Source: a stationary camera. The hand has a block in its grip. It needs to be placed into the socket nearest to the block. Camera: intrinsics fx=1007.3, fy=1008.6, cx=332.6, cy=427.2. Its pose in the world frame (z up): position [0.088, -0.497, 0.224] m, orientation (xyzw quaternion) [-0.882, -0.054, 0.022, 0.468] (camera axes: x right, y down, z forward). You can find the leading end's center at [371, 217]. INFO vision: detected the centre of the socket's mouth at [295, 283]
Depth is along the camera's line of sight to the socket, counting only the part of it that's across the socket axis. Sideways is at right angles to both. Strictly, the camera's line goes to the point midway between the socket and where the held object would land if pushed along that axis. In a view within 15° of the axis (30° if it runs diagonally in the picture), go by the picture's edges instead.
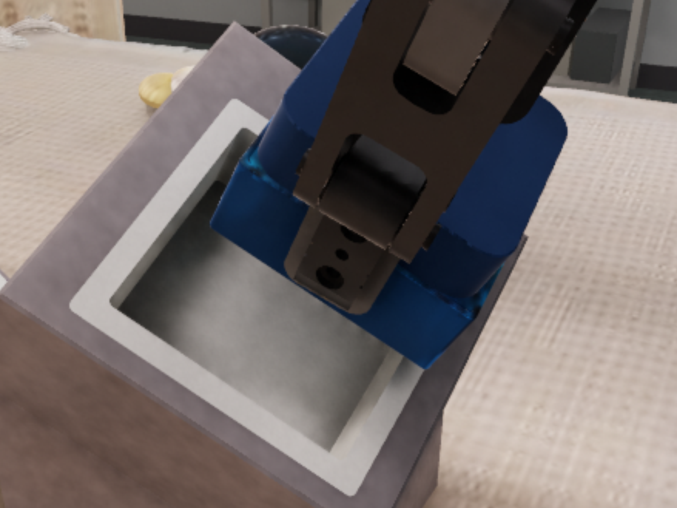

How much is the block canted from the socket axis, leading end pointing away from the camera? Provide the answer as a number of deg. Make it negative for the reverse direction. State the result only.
-4.0

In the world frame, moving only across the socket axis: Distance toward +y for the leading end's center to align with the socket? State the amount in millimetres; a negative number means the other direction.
-23.7

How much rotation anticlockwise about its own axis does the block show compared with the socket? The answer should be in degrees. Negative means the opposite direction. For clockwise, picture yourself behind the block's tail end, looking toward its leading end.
-0.1

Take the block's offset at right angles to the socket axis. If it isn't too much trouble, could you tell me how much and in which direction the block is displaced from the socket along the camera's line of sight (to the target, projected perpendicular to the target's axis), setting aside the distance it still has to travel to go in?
27.9 mm away from the camera

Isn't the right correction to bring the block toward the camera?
Yes

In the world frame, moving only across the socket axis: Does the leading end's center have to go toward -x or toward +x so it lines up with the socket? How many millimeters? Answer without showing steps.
14.7 mm -x

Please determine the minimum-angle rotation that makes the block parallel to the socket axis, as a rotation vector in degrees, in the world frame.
[4, 2, -1]

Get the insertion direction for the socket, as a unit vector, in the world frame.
[-0.43, 0.45, -0.78]

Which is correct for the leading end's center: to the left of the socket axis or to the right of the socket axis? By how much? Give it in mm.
5.4 mm right

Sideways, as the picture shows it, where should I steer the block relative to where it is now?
Further left

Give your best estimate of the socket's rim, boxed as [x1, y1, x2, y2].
[105, 120, 453, 464]

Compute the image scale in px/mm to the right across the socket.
4.0

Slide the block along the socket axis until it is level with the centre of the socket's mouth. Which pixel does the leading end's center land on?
[363, 228]
